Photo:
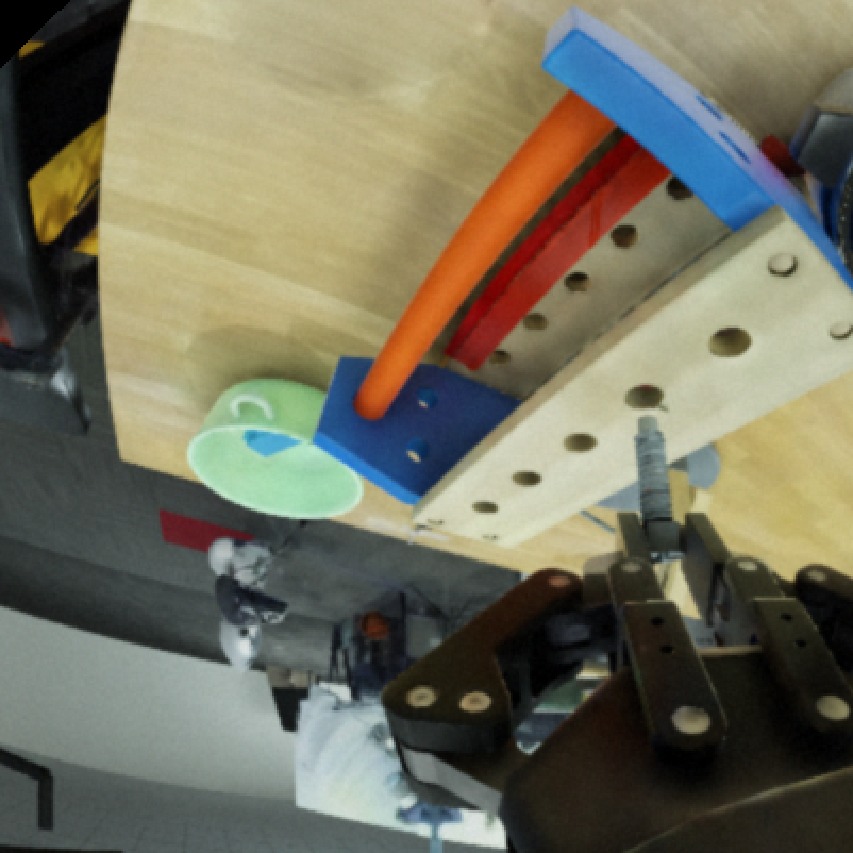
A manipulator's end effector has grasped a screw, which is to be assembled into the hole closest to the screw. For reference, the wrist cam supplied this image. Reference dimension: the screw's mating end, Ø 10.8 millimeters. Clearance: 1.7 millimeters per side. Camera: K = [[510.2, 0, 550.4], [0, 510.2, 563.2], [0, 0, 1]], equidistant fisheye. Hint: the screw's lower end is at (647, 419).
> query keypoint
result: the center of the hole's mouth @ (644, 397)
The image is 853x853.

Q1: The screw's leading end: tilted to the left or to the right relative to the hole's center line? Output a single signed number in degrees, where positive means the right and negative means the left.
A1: -1.4
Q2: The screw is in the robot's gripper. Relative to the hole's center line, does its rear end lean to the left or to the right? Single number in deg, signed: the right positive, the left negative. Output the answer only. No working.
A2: +1.4
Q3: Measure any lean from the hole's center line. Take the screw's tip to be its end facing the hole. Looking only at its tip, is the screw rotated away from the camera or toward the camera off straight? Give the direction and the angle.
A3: Toward the camera, 9.2°
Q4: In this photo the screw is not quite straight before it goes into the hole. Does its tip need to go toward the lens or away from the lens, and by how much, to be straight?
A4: Away from the lens, 9.2°
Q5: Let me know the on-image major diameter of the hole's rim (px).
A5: 38
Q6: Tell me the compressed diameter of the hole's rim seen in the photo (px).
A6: 24
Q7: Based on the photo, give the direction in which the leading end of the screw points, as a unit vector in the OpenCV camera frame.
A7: [-0.03, -0.98, 0.20]
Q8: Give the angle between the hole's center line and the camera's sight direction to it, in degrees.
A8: 51.5
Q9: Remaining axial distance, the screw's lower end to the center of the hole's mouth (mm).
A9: 10.3 mm
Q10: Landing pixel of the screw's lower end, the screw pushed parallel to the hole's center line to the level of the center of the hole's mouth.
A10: (645, 397)
